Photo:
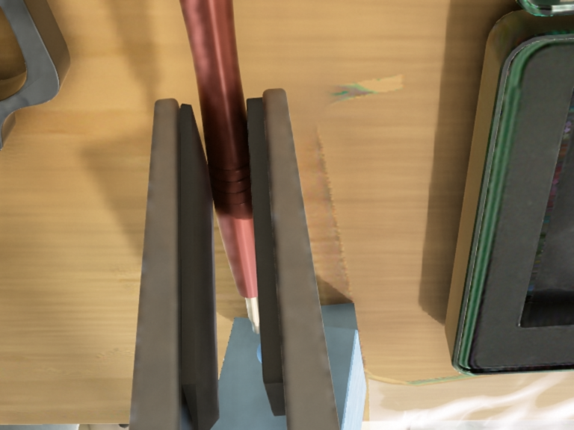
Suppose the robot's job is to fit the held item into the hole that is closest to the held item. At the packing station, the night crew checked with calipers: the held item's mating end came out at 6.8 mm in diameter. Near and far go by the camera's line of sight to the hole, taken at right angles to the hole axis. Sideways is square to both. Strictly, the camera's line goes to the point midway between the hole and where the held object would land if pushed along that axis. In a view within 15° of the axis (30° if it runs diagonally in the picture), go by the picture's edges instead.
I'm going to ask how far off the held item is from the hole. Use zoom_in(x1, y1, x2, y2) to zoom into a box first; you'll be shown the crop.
zoom_in(200, 250, 360, 410)
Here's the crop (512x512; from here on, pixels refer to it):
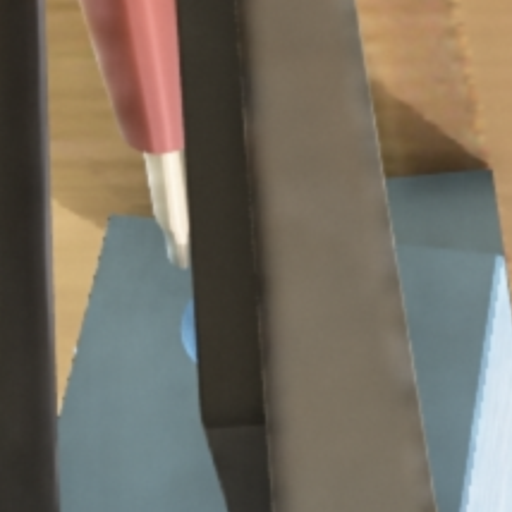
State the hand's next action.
Swing the held item's back end 9° left and 7° towards the camera, pivoting on its leading end. Move the held item 2.0 mm right and 3.7 mm towards the camera. Then slide it straight in.
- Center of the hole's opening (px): (234, 324)
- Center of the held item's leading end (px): (184, 270)
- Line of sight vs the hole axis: 26°
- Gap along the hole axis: 5.2 mm
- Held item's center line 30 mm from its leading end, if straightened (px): (105, 89)
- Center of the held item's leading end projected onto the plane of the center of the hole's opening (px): (196, 297)
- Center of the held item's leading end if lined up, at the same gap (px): (223, 297)
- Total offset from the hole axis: 4.2 mm
